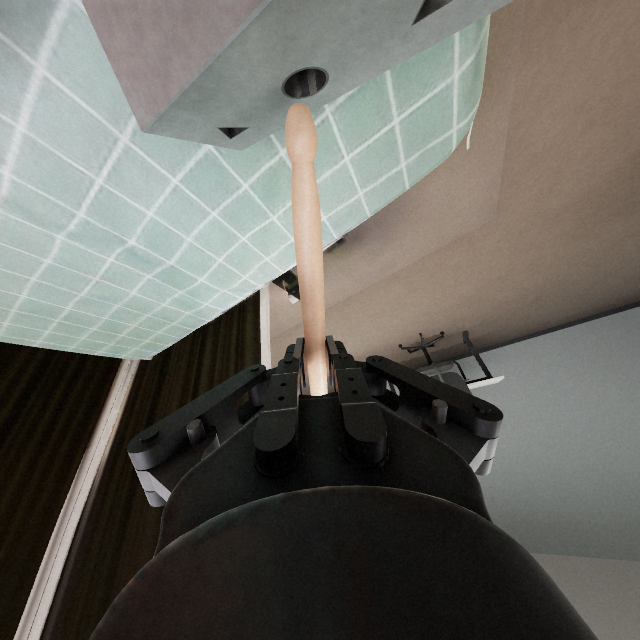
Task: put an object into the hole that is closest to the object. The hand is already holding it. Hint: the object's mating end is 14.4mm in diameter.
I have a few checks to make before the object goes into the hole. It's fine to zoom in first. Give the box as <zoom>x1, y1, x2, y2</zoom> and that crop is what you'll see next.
<zoom>170, 0, 400, 230</zoom>
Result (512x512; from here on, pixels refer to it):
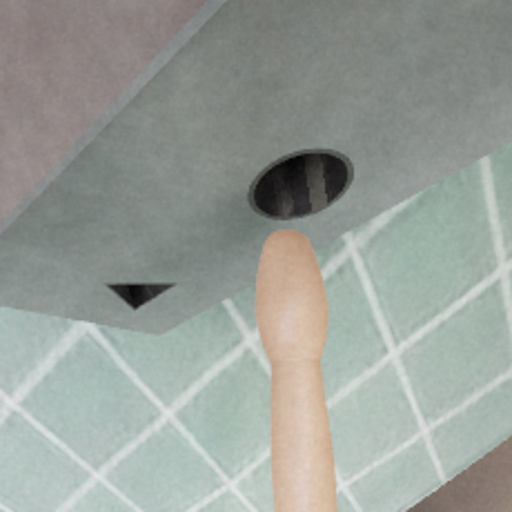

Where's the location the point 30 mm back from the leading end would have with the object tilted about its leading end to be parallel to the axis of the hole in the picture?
[319, 425]

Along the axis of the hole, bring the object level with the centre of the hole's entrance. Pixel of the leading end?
[277, 184]

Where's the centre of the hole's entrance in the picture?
[300, 187]

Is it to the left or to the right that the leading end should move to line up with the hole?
Right

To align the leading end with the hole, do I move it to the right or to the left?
Right

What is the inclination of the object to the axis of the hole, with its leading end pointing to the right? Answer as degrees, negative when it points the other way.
8

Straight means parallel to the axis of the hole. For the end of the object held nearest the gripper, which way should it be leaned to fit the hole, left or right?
right

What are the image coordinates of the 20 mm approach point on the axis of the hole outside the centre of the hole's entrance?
[322, 327]

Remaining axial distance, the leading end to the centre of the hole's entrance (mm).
6.4 mm

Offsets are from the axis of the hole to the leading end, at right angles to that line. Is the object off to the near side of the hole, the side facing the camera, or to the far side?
near

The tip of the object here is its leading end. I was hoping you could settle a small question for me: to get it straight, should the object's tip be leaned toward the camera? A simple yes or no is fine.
No

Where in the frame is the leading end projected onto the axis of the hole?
[308, 236]

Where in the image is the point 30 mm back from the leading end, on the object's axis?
[300, 428]

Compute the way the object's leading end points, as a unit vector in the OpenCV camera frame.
[-0.04, -0.84, -0.55]
